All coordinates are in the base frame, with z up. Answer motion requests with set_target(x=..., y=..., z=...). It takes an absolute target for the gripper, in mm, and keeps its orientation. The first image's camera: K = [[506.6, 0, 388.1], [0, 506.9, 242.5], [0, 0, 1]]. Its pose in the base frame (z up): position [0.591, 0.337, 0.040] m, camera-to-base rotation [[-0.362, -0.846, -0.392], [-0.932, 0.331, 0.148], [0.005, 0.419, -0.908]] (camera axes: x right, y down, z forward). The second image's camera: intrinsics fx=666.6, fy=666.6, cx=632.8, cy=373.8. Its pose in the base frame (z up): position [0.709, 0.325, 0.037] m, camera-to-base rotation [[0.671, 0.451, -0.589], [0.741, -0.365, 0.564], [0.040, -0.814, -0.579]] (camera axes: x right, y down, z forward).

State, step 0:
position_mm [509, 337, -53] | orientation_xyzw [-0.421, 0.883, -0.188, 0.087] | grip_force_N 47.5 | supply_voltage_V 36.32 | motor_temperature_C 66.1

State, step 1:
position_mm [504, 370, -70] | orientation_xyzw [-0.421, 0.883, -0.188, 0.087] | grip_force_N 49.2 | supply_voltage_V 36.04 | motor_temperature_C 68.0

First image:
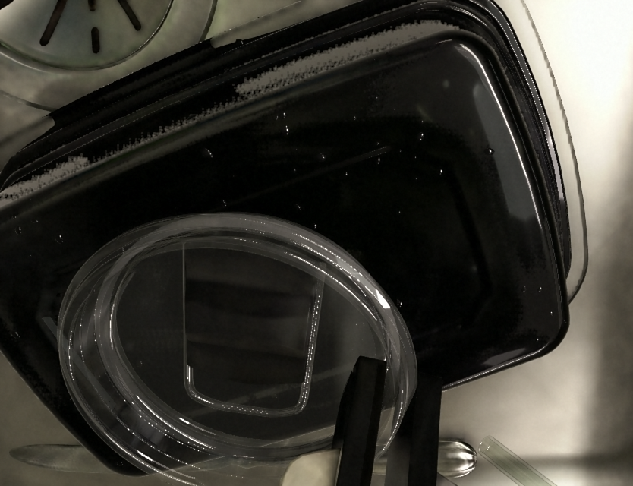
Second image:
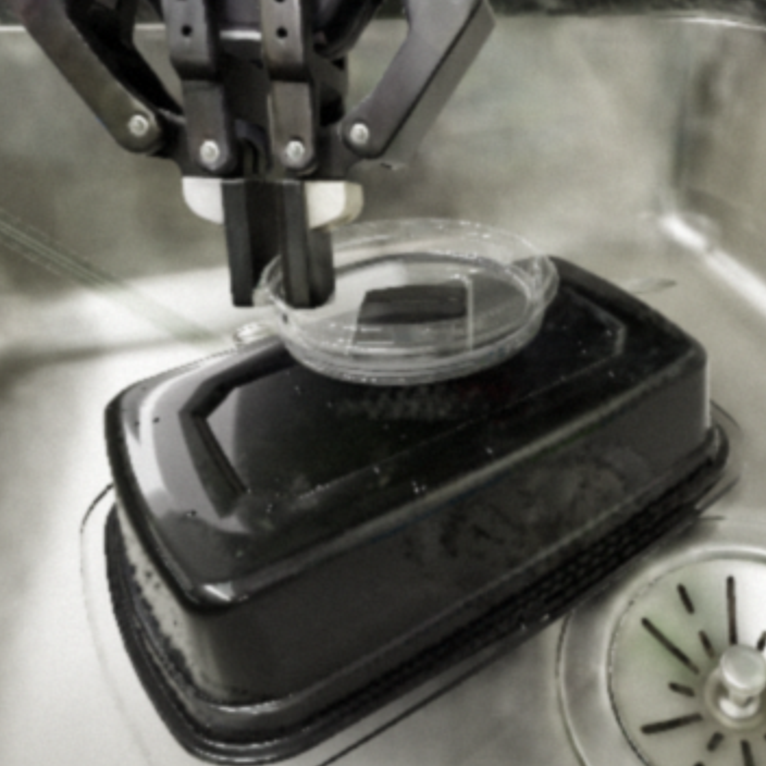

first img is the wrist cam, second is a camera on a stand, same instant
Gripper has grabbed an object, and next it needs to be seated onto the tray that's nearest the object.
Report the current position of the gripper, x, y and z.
[504, 370, -70]
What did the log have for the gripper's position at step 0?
[509, 337, -53]
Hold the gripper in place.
set_target(x=504, y=370, z=-70)
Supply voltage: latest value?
36.04 V
